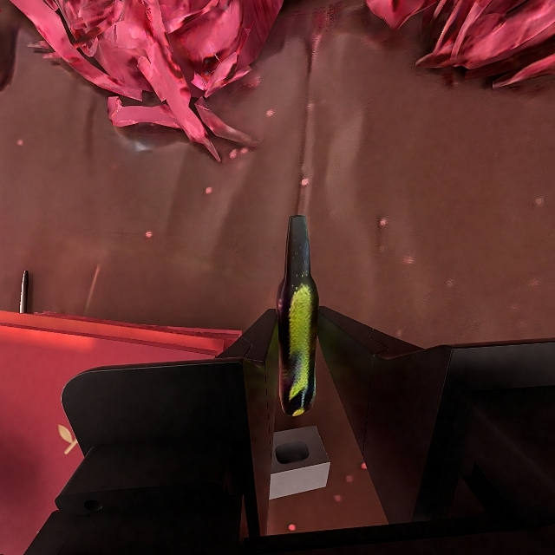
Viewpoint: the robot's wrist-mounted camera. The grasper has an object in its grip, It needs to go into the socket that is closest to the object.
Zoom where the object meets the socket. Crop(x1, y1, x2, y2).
crop(170, 270, 410, 510)
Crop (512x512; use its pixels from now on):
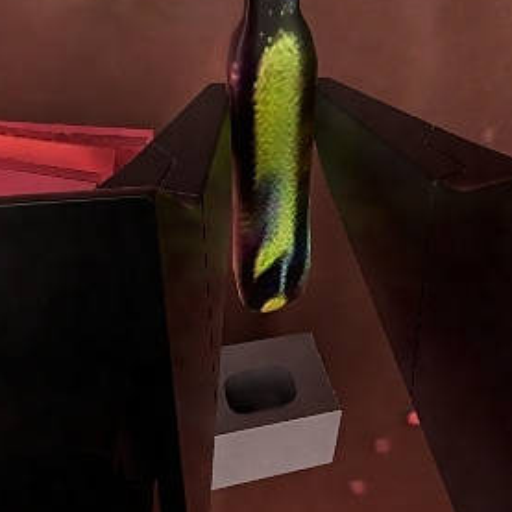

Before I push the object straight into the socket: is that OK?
No. Swing the object's rear end 4° to the right and 7° further from the camera, pivoting on its leading end. Then slide it straight in.

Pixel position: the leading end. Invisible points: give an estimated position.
[271, 303]

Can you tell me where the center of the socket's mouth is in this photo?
[260, 388]

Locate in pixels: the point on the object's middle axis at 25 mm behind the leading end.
[271, 237]

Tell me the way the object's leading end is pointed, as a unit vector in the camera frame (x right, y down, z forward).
[0.03, 0.90, 0.43]

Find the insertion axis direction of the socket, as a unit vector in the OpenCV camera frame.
[-0.05, 0.94, 0.33]

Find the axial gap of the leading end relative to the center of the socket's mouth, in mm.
34 mm

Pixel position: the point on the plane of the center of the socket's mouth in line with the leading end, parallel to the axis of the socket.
[262, 389]
